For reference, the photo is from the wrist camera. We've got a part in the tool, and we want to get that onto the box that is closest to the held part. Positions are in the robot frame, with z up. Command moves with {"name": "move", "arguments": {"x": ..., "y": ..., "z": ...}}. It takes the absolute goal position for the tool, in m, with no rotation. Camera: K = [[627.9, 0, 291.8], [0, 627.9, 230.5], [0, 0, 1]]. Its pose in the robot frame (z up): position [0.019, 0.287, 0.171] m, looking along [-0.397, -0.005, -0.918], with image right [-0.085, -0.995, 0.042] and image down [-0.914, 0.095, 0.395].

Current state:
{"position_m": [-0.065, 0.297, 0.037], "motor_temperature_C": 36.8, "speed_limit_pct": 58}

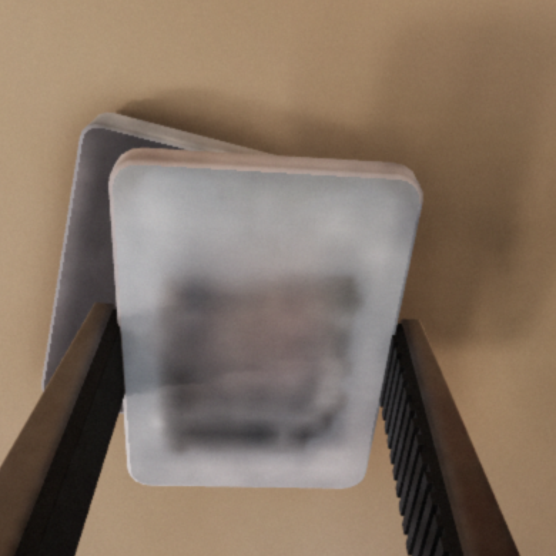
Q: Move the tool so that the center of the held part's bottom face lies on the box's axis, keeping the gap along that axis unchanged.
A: {"name": "move", "arguments": {"x": -0.067, "y": 0.322, "z": 0.037}}
